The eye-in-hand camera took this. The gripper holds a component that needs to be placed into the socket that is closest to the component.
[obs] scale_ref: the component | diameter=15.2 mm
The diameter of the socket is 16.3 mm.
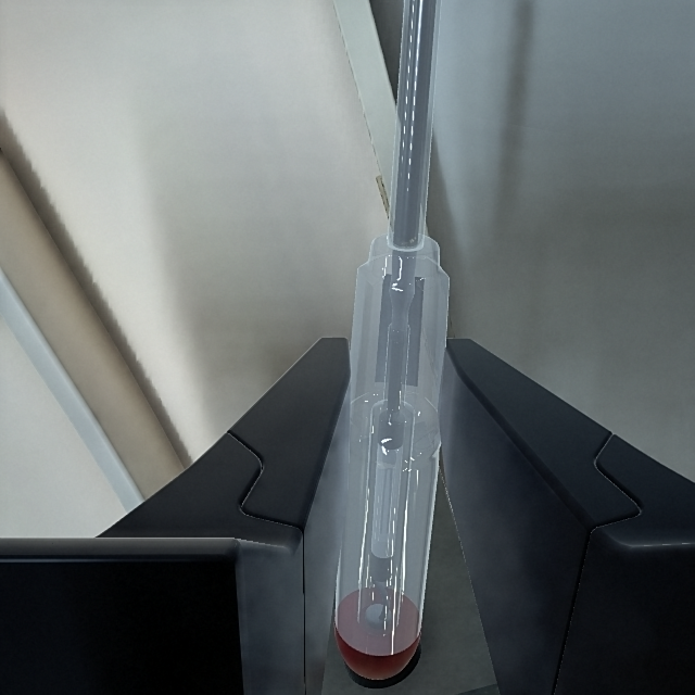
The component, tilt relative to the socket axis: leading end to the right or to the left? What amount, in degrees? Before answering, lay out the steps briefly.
Leading end at (375, 653)
50 mm back along its center line: (392, 422)
If it were straight, that would be at (284, 445)
The difference has a component of 107.7 px to the right
At about 6.87 px/mm, that's 107.7 / 6.87 = 15.7 mm
Its back end leans asin(15.7 / 50) = 18° that way, so its leading end points to the left
=> 18 deg left
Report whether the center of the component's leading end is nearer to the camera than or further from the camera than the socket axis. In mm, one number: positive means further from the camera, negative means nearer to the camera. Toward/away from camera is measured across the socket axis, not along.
-11.6
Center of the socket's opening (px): (381, 651)
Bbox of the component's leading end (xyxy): [340, 625, 410, 683]
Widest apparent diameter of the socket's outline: 81 px
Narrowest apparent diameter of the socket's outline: 68 px
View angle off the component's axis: 39 deg
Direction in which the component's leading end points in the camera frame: [-0.03, 0.87, 0.49]
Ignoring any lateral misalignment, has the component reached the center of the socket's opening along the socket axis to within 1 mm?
No
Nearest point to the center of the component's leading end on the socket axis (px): (361, 603)
